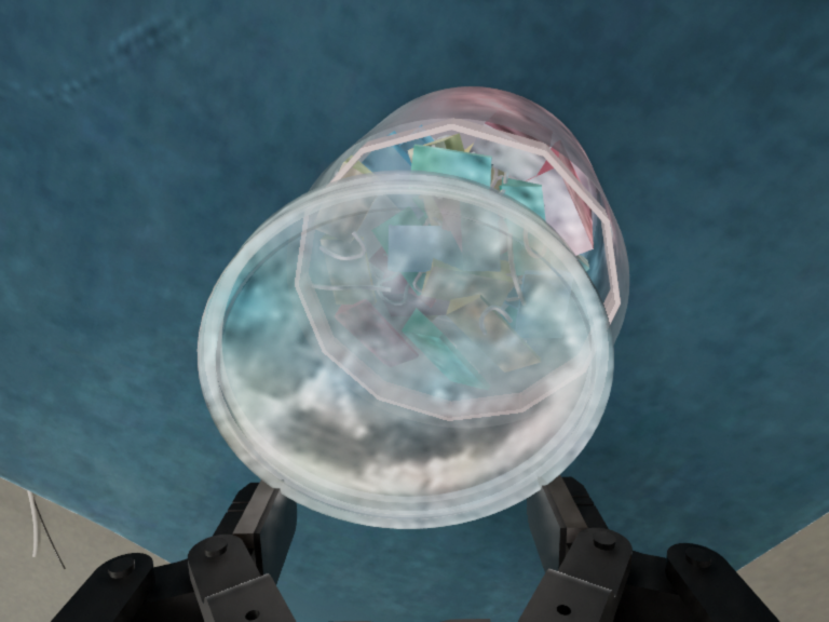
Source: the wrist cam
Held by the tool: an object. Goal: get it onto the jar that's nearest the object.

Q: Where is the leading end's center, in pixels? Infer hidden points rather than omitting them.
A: (406, 361)

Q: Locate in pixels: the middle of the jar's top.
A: (449, 293)

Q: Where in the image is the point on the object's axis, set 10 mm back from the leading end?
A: (405, 383)

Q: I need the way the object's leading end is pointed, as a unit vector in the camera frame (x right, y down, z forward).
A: [0.01, -0.48, 0.88]

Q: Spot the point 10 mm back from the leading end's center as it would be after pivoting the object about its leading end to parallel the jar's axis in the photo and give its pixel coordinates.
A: (399, 383)

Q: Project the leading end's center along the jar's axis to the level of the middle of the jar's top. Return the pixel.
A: (419, 321)

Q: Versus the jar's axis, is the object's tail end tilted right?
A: Yes

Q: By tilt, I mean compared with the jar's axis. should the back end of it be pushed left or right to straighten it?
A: left

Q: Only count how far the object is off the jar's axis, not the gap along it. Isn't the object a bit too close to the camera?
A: No

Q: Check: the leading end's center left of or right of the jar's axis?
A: Left

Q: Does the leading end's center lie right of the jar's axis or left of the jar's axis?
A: Left

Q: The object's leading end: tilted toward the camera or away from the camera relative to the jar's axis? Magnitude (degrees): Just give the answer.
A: Away, 2.4°

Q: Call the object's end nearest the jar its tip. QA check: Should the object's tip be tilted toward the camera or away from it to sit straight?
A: The tip should be tilted 2.4° toward the camera.
